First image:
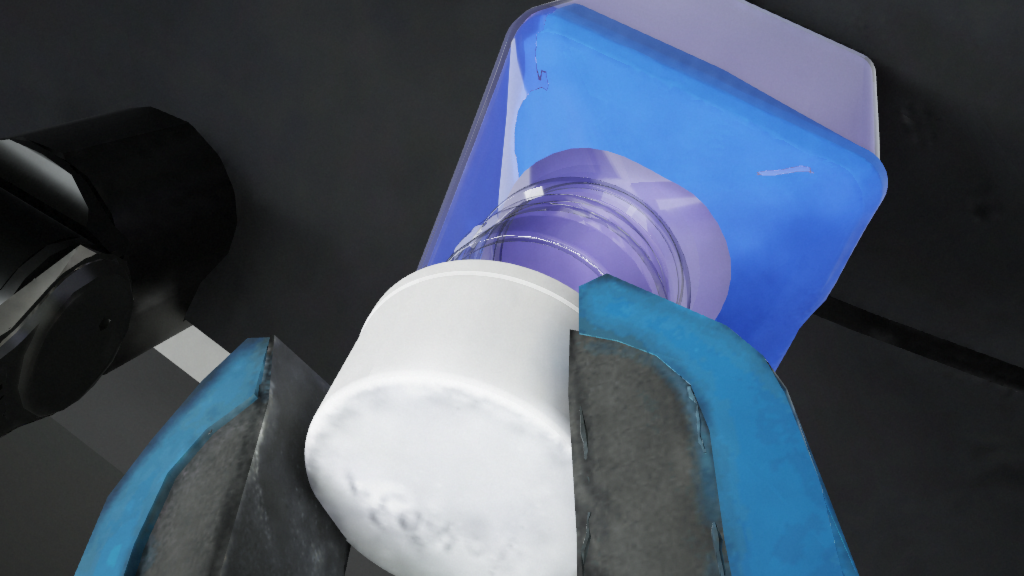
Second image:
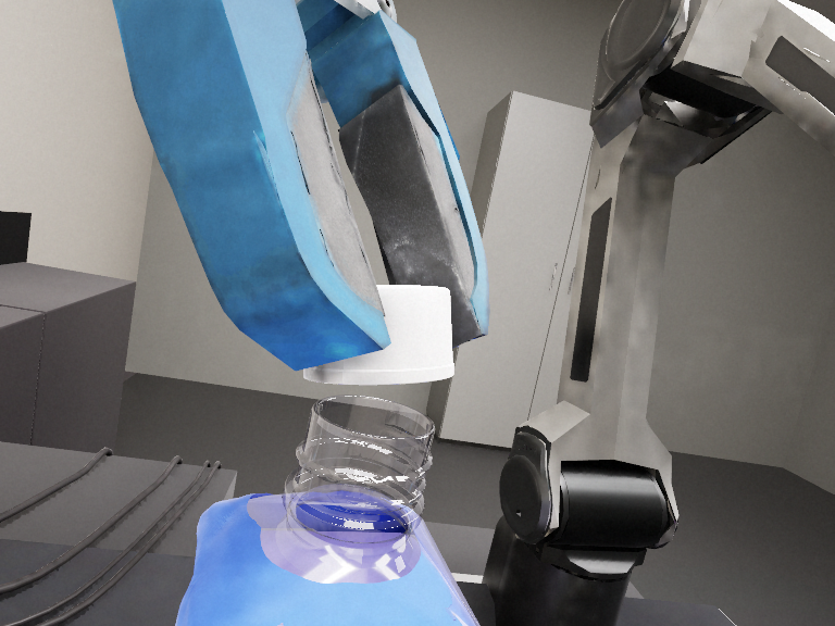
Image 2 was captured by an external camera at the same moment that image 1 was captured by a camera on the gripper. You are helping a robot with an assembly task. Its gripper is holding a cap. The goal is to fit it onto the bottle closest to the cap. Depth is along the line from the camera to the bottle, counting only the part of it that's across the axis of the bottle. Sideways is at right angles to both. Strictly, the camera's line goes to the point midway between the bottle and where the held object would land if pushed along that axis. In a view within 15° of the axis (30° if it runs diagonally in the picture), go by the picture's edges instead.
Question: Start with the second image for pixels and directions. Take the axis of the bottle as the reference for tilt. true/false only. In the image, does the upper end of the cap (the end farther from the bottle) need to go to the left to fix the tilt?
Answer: false
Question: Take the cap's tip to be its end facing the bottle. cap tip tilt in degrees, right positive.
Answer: 11
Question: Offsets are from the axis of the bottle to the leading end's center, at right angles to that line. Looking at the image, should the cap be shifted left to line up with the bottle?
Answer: No
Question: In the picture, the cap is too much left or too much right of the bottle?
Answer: Too much left
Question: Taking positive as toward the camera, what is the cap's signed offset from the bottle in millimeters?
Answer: -3 mm
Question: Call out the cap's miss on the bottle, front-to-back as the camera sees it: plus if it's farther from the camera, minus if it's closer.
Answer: +3 mm
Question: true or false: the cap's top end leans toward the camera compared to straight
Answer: false
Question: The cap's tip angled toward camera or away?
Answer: toward
